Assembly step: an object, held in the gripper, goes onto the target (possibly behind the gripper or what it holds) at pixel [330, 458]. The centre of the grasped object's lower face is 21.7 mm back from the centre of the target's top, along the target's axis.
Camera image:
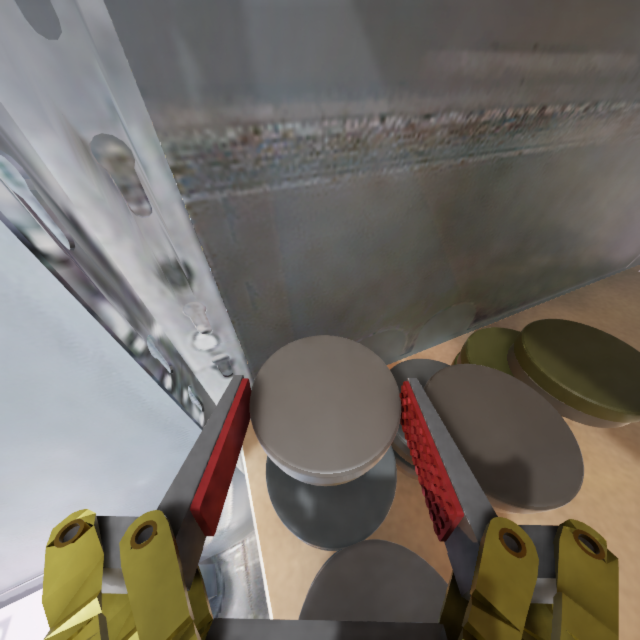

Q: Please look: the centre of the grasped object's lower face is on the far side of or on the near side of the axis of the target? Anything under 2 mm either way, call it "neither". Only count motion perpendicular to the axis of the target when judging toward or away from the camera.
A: far side

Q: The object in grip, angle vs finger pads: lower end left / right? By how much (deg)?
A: 0°

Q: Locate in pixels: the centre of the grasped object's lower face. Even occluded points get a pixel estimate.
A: [324, 410]

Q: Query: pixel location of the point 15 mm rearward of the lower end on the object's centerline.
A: [324, 398]

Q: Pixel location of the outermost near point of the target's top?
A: [329, 547]

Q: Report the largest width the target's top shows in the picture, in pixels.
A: 150

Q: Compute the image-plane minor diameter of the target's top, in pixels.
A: 131

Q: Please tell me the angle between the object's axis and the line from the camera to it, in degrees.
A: 25

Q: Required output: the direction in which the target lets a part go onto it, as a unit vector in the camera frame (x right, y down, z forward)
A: [0.02, 0.71, 0.70]
